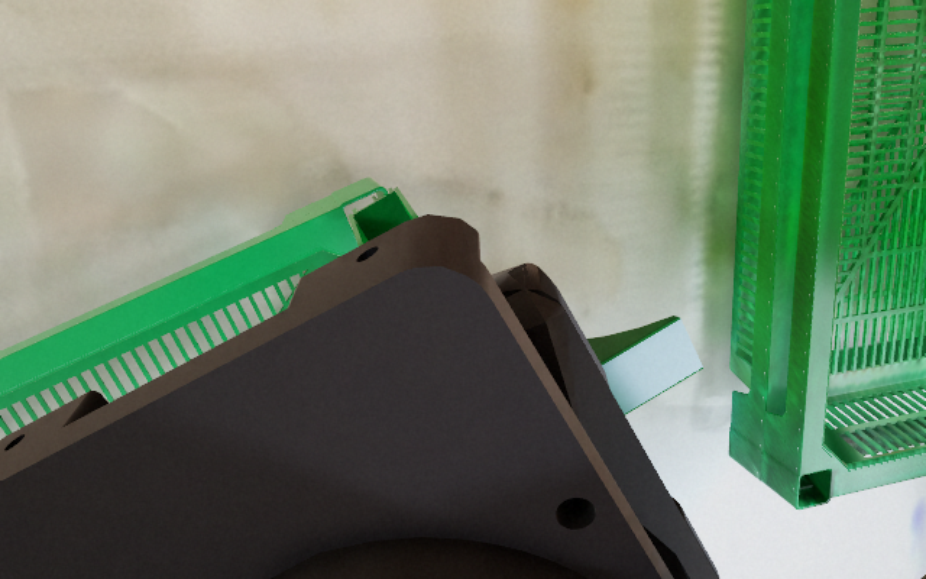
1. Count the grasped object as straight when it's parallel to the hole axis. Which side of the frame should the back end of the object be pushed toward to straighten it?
Right
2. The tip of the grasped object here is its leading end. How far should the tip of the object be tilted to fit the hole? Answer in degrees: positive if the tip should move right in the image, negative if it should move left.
-4°
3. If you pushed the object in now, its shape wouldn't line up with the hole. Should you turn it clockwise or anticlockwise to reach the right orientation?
Turn it clockwise.
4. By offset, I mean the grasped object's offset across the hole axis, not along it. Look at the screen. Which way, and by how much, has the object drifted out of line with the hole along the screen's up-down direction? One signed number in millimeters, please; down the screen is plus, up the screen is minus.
-3.5 mm
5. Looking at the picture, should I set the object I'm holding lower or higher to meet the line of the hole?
lower
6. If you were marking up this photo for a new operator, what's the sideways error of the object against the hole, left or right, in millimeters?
Right, 1.1 mm
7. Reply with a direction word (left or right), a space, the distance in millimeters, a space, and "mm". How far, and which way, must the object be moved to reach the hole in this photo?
left 1.1 mm
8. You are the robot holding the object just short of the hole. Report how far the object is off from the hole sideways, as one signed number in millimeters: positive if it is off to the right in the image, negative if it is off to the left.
+1.1 mm
